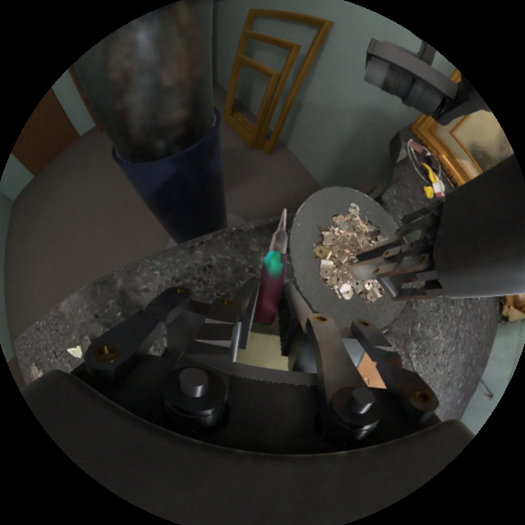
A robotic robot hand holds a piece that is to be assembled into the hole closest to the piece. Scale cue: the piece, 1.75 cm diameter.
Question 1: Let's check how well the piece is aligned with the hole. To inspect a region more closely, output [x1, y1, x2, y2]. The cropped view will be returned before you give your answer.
[190, 260, 310, 380]
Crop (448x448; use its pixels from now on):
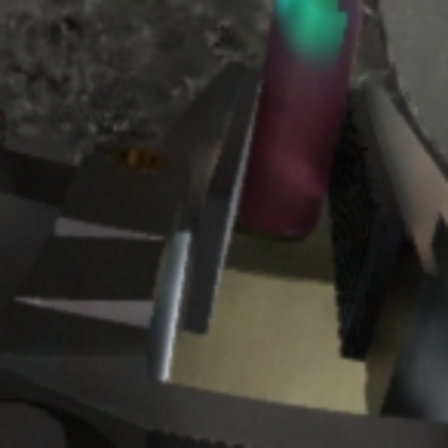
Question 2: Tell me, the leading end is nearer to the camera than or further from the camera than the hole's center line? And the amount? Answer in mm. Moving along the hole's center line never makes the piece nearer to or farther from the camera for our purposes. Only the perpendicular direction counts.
Hard to tell from this view: somewhere between 19 mm nearer and 6 mm nearer. A closer look or another angle would help.
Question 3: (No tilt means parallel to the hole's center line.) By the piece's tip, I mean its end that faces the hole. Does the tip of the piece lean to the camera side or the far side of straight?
It leans to the far side, by 5°.
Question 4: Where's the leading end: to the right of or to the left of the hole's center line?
Right
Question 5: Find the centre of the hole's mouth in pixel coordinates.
(264, 228)
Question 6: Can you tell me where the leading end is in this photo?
(277, 221)
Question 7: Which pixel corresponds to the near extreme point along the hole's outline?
(261, 239)
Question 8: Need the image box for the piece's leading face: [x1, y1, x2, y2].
[234, 207, 318, 237]
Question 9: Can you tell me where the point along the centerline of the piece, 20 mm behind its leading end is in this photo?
(295, 126)
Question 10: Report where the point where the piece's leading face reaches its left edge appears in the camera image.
(235, 213)
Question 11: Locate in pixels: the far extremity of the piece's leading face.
(279, 209)
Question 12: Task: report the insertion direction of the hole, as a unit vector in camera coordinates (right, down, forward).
[-0.18, 0.98, -0.07]
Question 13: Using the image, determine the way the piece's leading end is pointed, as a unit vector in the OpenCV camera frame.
[-0.18, 0.98, 0.03]
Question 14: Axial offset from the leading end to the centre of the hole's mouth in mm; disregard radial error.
5 mm
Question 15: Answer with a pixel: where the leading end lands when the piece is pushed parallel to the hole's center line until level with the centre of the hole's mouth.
(272, 243)
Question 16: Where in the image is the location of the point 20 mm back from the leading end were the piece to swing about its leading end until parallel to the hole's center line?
(295, 125)
